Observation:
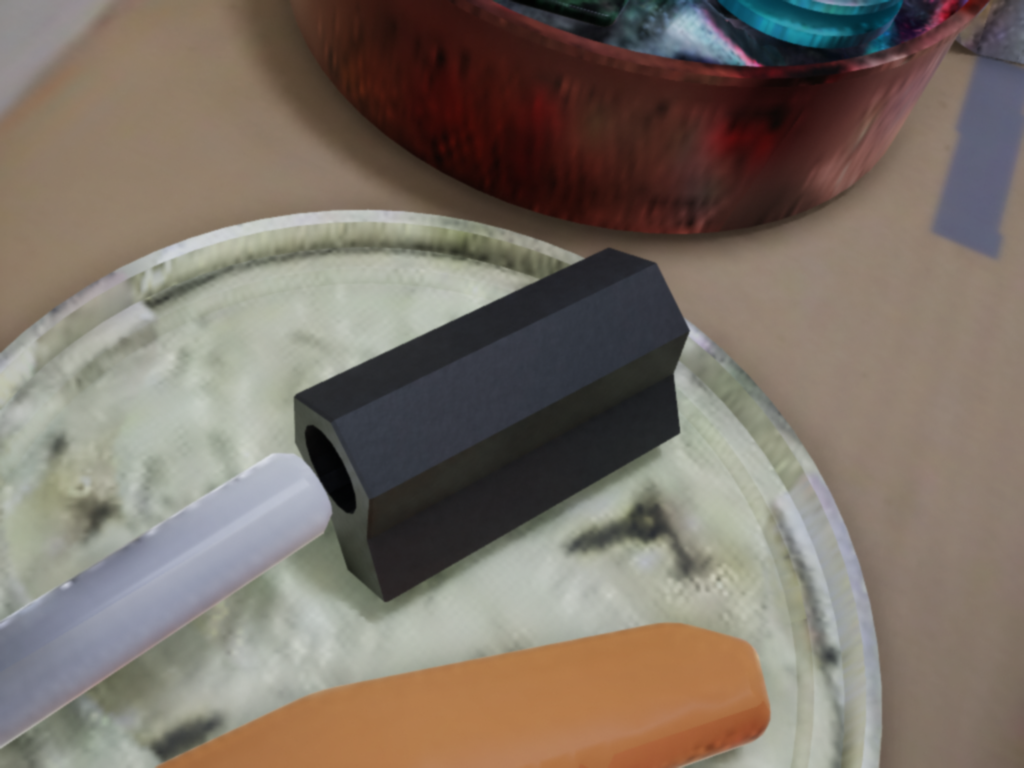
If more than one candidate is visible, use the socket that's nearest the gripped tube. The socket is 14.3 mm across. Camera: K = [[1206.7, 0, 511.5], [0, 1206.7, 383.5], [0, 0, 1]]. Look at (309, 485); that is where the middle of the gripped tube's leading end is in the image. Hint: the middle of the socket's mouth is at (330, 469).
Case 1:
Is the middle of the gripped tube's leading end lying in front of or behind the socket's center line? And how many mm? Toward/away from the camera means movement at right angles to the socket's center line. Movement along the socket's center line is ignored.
in front, 7.2 mm
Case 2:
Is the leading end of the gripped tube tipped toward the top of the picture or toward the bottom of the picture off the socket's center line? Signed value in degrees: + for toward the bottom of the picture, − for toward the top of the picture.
-6
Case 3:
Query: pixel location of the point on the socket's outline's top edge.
(307, 425)
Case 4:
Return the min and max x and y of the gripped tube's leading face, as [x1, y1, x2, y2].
[283, 447, 336, 523]
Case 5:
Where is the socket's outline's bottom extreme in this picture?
(352, 514)
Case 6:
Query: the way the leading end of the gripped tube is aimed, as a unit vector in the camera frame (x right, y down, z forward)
[0.75, -0.49, 0.45]
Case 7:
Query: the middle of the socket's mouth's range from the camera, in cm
17.8 cm
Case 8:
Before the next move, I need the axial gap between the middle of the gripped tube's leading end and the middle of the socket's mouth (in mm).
5.8 mm
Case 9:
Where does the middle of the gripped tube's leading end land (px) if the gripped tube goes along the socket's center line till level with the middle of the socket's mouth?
(345, 467)
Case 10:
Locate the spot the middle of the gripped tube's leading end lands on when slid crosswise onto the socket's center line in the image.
(295, 487)
